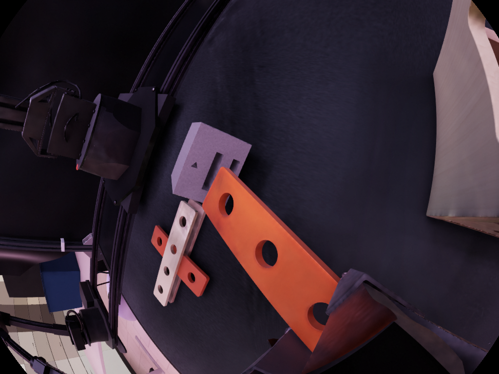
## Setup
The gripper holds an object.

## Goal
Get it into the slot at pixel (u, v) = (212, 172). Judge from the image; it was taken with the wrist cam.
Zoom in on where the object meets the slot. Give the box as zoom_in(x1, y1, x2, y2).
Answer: zoom_in(110, 110, 370, 370)
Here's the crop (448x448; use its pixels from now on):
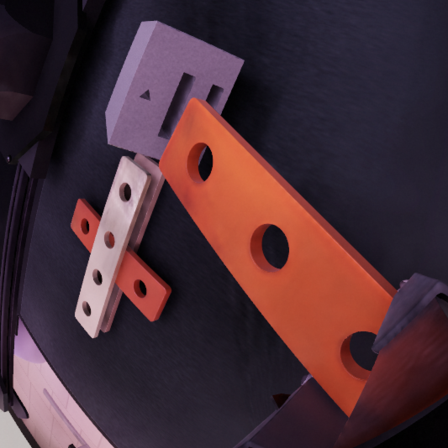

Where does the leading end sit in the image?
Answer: (179, 132)

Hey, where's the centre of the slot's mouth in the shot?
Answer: (176, 106)

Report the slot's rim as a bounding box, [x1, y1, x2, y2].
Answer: [157, 72, 196, 140]

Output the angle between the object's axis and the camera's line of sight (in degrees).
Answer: 44 deg

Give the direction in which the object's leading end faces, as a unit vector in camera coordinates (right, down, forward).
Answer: [-0.55, -0.55, 0.63]

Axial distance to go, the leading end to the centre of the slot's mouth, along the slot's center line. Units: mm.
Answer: 34.3 mm

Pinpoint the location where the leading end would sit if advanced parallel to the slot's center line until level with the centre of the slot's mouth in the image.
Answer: (161, 109)

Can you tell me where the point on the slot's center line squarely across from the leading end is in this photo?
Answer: (197, 128)

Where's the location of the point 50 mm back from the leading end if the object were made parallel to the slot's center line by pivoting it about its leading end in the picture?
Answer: (230, 199)

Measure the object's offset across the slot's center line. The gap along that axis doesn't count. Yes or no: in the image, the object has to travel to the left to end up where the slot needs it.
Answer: No

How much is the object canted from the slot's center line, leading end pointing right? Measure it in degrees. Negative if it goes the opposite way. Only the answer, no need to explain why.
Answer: -12

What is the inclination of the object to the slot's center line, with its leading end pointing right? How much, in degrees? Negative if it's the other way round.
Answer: -12

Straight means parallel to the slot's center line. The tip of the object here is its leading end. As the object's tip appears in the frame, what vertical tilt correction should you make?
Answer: Tip tilted down

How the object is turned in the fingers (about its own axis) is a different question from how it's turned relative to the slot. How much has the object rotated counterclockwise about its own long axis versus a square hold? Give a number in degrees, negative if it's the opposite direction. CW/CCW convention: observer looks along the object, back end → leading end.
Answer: 1

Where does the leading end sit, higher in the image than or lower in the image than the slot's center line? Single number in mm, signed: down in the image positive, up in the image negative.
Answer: 0.6
